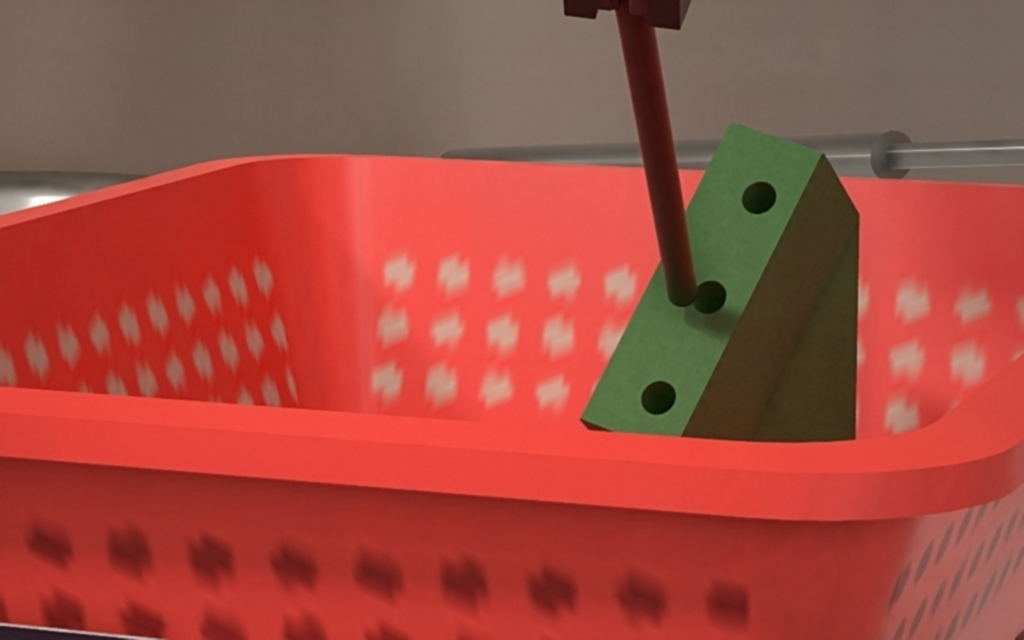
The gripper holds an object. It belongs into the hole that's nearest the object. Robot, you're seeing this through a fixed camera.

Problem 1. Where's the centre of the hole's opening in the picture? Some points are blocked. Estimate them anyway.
(709, 297)
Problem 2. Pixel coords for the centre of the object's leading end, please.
(682, 293)
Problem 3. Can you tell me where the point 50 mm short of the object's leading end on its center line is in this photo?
(660, 164)
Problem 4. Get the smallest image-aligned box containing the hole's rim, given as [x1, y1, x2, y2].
[691, 280, 726, 313]
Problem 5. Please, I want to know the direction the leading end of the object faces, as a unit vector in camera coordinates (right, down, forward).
[0.12, 0.41, 0.90]
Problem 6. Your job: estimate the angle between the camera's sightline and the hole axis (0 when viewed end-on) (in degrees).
28°
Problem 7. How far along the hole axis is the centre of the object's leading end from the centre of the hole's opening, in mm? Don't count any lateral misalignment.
5.9 mm
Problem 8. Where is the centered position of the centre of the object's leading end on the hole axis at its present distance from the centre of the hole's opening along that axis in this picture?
(700, 284)
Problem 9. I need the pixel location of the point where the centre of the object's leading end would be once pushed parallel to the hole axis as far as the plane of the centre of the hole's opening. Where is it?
(692, 306)
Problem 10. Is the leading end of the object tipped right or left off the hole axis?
Left
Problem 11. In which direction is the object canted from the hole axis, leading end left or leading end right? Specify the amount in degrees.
Left, 12°
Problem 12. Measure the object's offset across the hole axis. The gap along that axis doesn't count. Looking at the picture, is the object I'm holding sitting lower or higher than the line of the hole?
lower
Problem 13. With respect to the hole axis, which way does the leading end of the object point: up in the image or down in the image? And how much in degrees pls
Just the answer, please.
Down, 1°
